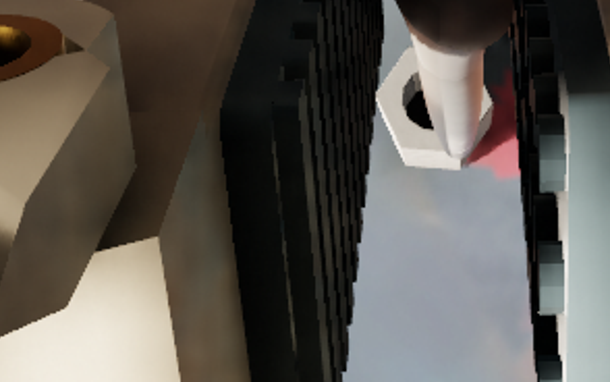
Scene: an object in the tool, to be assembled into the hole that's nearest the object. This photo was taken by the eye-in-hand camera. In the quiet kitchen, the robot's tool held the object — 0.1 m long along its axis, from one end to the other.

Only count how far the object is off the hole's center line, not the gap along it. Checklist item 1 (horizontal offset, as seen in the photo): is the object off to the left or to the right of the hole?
Right
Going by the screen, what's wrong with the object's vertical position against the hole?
It's low
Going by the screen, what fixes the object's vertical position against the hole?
Bring it higher
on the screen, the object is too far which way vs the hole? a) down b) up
a
